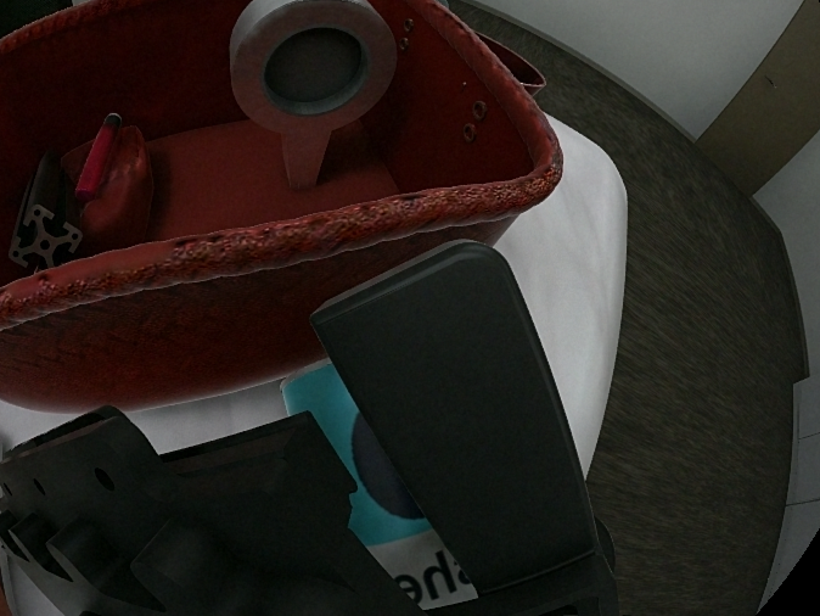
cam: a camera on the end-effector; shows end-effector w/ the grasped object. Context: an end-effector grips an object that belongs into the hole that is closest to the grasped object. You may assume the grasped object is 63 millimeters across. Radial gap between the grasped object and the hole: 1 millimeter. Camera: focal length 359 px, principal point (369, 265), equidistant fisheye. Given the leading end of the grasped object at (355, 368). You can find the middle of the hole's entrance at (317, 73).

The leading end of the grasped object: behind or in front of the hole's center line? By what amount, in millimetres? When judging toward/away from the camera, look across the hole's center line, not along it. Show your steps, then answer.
Leading end at (355, 368), hole at (317, 73)
Gap along the axis ≈ 167.5 mm
Pushed straight in, it lands at (281, 107)
Its miss has a component of 20.8 px away from the viewer
Scale that way ≈ 1.23 px/mm
Offset = 20.8 / 1.23 = 16.9 mm
Answer: behind, 16.9 mm

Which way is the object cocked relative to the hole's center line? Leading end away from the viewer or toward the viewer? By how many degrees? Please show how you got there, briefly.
If it were straight, the object would be seen about 81° from end-on
It's seen about 78° from end-on
Its tail end leans 81 - 78 = 3° toward the viewer, so its leading end points away from the viewer
Answer: away, 3°
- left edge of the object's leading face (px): (284, 390)
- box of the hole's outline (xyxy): [264, 27, 367, 114]
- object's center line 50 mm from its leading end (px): (393, 484)
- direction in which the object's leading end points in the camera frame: [-0.30, -0.84, 0.45]
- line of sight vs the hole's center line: 34°
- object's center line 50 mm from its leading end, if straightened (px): (393, 483)
